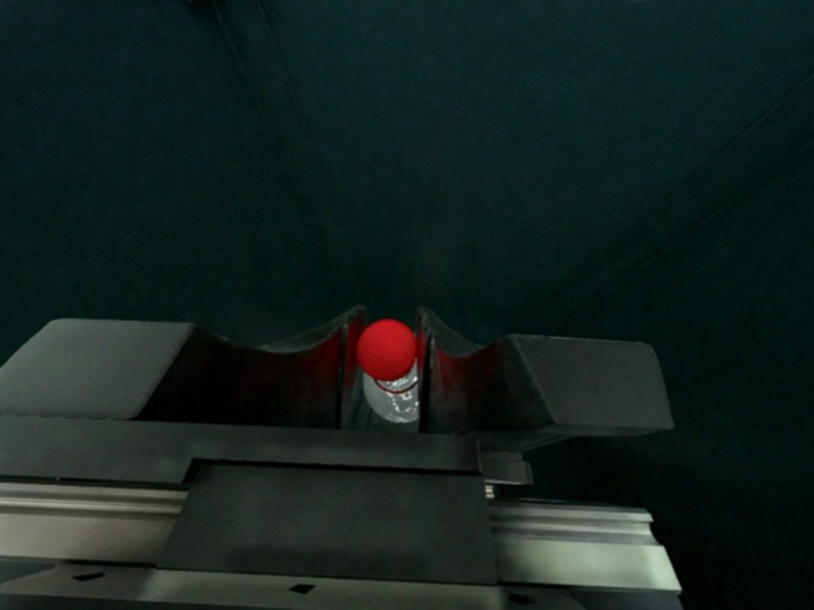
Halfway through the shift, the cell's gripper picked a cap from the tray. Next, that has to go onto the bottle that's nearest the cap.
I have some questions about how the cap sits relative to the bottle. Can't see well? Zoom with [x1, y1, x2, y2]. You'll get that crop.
[340, 300, 450, 410]
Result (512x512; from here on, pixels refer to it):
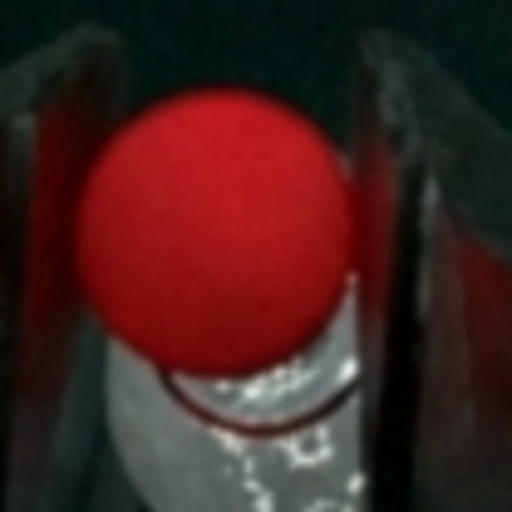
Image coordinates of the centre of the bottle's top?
(255, 290)
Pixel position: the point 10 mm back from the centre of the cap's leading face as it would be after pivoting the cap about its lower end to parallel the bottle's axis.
(217, 221)
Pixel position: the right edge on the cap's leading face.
(357, 243)
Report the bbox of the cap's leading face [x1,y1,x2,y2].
[93, 115, 357, 382]
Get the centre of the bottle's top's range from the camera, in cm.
13.8 cm
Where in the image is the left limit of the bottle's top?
(152, 290)
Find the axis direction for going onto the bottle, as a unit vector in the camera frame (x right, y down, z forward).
[0.02, 0.42, 0.91]
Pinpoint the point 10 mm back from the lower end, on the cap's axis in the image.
(217, 232)
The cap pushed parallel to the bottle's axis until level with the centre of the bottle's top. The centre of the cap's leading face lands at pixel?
(227, 250)
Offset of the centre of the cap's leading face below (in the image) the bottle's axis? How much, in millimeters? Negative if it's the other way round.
-4.9
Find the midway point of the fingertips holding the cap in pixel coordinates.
(237, 3)
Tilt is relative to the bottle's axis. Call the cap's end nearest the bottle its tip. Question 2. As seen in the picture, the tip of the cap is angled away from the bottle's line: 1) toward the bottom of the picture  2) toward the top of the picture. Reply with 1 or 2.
2
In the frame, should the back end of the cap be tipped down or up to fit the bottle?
up
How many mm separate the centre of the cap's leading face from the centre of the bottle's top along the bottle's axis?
Unclear when looking along the axis: about 1 to 16 mm. A look from the side would settle it.
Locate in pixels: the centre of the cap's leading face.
(225, 243)
